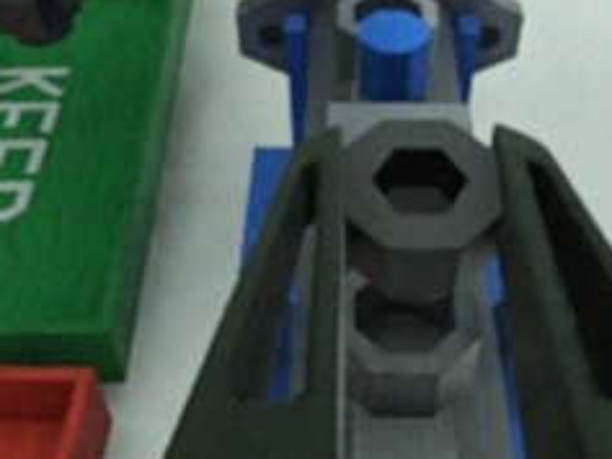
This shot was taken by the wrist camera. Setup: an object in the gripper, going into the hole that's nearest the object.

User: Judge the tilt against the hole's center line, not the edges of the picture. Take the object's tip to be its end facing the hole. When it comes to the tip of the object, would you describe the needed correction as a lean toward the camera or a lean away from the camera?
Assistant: Toward

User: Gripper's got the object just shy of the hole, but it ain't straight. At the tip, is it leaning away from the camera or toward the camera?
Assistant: Away

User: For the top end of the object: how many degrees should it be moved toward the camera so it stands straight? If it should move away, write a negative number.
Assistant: -5°
